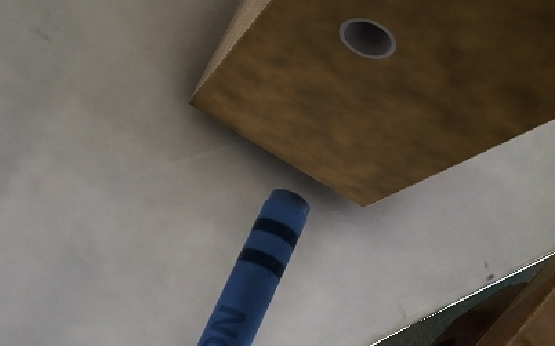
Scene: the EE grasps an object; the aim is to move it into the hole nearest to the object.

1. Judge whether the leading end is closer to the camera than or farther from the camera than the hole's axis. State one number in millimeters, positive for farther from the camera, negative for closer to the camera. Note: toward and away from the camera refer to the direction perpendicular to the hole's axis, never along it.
5.2
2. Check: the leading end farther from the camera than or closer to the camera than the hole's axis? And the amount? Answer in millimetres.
Farther, 5.2 mm
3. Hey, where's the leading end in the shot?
x=291, y=199
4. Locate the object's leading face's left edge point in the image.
x=270, y=190
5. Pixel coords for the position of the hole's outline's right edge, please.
x=390, y=48
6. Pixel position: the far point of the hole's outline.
x=361, y=52
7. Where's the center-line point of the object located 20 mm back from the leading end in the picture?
x=243, y=302
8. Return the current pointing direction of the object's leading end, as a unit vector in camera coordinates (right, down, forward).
[0.42, -0.86, 0.30]
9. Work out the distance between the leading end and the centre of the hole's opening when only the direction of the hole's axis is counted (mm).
31.5 mm
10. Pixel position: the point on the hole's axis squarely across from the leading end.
x=299, y=189
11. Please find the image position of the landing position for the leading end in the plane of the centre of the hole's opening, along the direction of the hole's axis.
x=356, y=53
